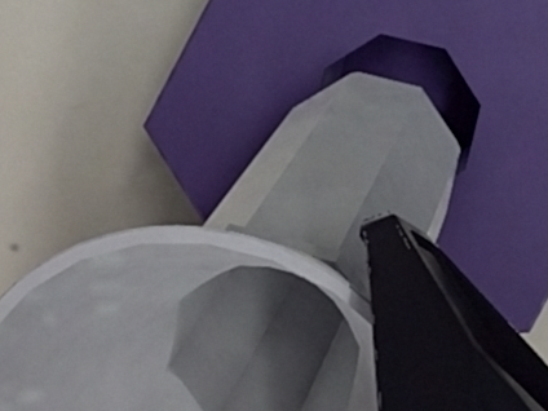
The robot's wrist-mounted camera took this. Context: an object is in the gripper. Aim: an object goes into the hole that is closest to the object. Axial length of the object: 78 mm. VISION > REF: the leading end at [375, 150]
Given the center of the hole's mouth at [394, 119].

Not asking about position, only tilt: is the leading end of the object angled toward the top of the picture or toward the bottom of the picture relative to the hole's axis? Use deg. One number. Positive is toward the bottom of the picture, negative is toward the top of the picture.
-11
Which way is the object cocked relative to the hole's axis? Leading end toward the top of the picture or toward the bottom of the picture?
Up
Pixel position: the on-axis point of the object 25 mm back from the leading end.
[335, 223]
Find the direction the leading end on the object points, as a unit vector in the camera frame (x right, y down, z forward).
[0.11, -0.24, 0.96]
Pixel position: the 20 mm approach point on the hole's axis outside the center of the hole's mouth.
[381, 138]
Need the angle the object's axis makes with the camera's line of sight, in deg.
23°
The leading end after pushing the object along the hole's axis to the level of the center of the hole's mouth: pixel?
[387, 132]
